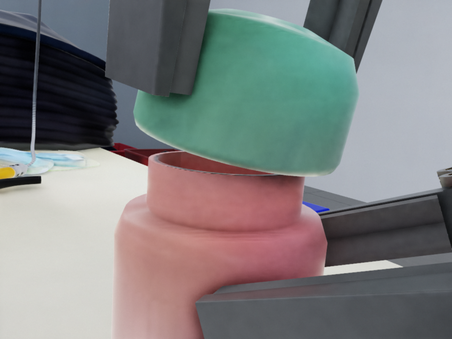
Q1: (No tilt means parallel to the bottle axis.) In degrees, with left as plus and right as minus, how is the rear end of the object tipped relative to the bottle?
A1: -10°

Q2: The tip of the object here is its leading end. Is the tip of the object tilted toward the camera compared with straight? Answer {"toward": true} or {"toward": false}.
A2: {"toward": false}

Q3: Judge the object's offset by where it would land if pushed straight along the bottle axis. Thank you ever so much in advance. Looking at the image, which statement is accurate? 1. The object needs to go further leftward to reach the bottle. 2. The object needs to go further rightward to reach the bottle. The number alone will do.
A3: 1

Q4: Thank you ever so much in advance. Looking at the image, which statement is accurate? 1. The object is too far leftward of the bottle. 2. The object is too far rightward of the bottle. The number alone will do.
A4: 2

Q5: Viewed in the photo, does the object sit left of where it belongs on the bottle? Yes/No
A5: No
